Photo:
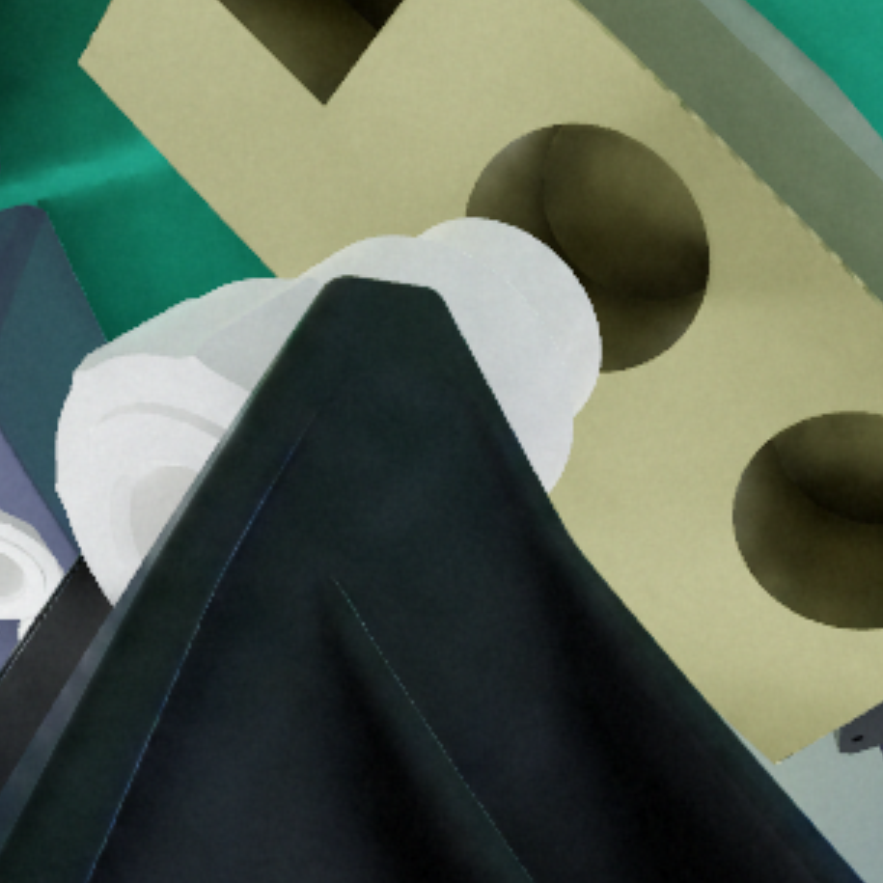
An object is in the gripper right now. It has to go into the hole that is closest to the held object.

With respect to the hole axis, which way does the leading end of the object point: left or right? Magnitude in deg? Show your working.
Leading end at [494, 327]
10 mm back along its center line: [455, 361]
If it were straight, that would be at [461, 356]
The difference has a component of 6.0 px left
At about 7.66 px/mm, that's 6.0 / 7.66 = 0.8 mm
Its rear end leans asin(0.8 / 10) = 5° that way, so its leading end points right
Answer: Right, 5°
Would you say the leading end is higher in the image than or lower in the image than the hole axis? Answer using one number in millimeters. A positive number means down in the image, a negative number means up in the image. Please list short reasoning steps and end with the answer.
Leading end at [494, 327], hole at [582, 251]
Gap along the axis ≈ 28.5 mm
Pushed straight in, it lands at [570, 261]
Its miss has a component of 10.6 px down in the image
Scale that way ≈ 6.39 px/mm
Offset = 10.6 / 6.39 = 1.7 mm
Answer: +1.7
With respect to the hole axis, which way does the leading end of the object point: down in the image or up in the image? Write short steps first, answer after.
Leading end at [494, 327]
10 mm back along its center line: [455, 361]
If it were straight, that would be at [461, 356]
The difference has a component of 6.0 px down in the image
At about 7.64 px/mm, that's 6.0 / 7.64 = 0.8 mm
Its rear end leans asin(0.8 / 10) = 5° that way, so its leading end points up in the image
Answer: Up
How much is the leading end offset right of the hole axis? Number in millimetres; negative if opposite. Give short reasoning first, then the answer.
Leading end at [494, 327], hole at [582, 251]
Gap along the axis ≈ 28.5 mm
Pushed straight in, it lands at [570, 261]
Its miss has a component of 11.6 px left
Scale that way ≈ 6.4 px/mm
Offset = 11.6 / 6.4 = 1.8 mm
Answer: -1.8
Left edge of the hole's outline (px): [463, 237]
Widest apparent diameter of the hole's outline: 260 px
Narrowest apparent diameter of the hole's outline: 233 px
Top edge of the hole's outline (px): [584, 123]
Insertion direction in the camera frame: [0.38, -0.31, 0.87]
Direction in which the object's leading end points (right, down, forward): [0.45, -0.37, 0.81]
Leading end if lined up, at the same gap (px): [507, 317]
